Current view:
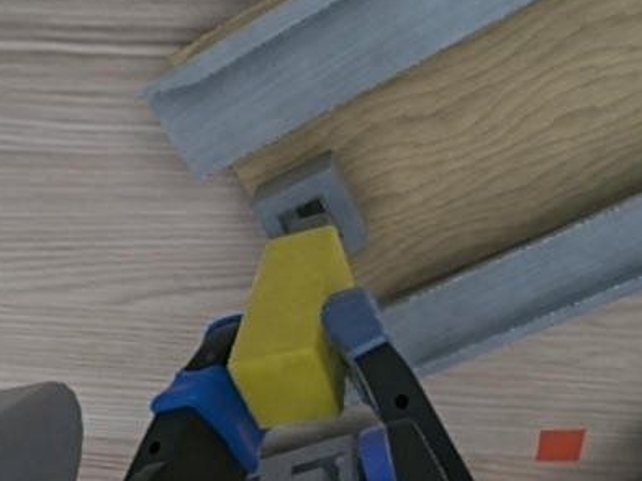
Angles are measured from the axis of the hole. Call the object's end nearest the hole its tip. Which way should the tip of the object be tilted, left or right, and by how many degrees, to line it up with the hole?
Left, 1.9 degrees

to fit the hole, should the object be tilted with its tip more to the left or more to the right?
left

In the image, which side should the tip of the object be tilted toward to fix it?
Left

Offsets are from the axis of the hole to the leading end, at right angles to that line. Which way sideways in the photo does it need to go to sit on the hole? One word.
left

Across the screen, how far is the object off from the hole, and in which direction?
2.3 mm to the right

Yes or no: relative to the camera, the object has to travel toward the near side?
No

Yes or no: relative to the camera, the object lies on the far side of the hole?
No

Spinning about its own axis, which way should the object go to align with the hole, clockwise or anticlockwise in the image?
It should go anticlockwise.

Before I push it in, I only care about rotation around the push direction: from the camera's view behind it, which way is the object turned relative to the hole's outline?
Clockwise

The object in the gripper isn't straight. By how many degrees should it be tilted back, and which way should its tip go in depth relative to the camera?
3.1°, tip away from the camera

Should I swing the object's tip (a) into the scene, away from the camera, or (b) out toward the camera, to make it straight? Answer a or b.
a
